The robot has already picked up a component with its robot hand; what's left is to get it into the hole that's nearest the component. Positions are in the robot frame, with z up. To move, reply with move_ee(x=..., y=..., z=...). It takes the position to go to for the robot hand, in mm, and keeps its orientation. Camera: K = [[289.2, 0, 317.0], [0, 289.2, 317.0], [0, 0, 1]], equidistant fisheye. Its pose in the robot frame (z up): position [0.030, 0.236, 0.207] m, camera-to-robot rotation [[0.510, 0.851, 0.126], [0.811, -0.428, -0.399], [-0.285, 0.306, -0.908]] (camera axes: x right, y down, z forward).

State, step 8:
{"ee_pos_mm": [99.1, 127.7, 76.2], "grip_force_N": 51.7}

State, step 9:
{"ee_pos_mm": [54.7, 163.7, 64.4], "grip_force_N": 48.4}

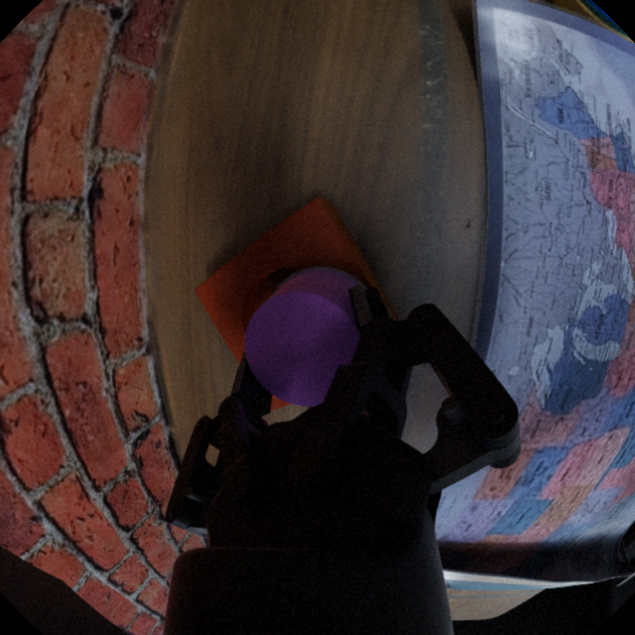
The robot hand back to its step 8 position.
move_ee(x=99.1, y=127.7, z=76.2)

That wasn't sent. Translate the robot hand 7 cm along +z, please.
move_ee(x=54.7, y=163.7, z=134.4)

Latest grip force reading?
48.4 N
